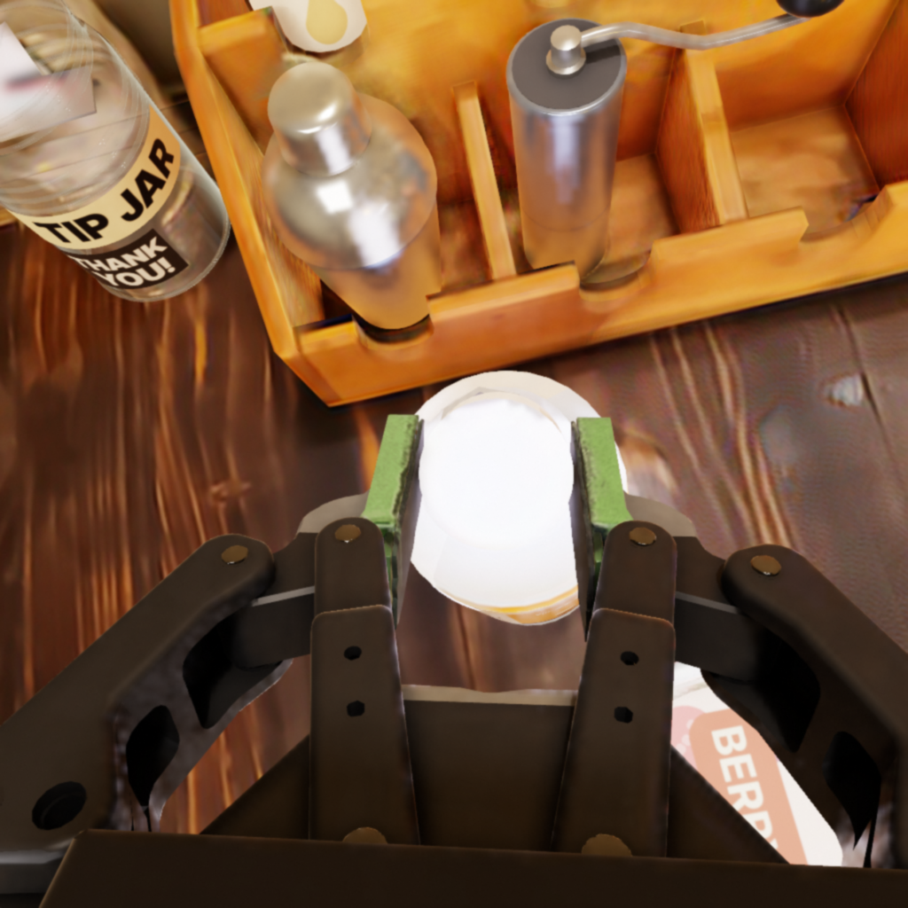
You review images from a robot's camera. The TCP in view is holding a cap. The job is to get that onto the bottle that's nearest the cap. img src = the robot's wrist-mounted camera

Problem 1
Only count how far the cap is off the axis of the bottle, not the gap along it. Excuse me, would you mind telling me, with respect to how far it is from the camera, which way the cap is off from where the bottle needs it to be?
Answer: Too near the camera
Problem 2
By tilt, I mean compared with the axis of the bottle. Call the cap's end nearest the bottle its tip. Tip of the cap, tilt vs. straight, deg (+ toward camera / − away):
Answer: -24°
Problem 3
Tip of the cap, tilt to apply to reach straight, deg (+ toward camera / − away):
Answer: 24°
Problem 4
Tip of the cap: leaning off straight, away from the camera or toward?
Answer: Away
